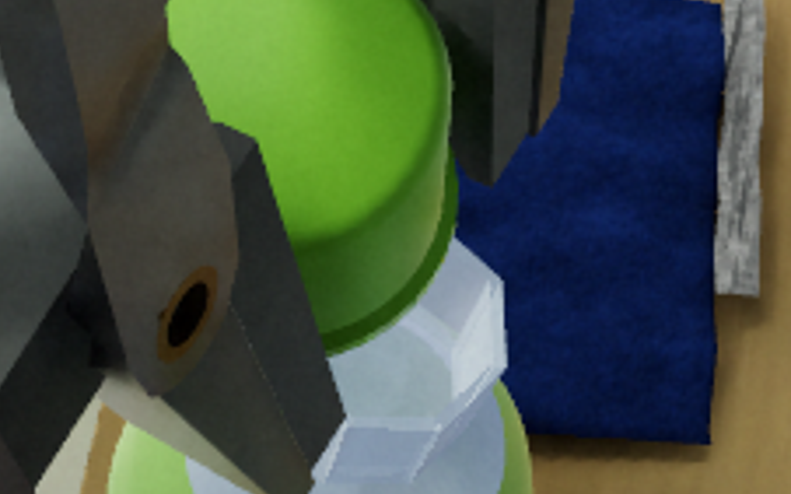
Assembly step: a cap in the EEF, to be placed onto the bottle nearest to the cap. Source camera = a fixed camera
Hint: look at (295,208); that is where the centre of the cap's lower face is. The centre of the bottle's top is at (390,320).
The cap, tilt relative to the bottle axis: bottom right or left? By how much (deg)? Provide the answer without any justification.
8 deg right

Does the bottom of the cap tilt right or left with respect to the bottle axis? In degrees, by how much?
8 deg right

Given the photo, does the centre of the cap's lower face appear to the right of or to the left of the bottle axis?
left

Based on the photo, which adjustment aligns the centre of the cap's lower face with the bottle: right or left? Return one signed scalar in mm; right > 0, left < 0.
12.9

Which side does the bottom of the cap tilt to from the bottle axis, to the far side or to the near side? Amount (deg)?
7 deg to the far side

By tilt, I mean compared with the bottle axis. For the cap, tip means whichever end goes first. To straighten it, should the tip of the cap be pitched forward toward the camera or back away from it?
The tip should be pitched forward toward the camera.

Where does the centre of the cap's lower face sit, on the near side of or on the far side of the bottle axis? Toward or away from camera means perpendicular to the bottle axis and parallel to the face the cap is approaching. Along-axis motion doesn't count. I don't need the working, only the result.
far side

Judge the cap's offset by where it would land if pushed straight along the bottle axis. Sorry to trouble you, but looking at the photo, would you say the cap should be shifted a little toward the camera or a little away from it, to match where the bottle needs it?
toward
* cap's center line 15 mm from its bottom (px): (282,135)
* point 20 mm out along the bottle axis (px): (426,225)
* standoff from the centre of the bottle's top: 9.8 mm
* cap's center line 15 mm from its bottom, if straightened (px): (310,121)
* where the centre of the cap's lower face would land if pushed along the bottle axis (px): (287,256)
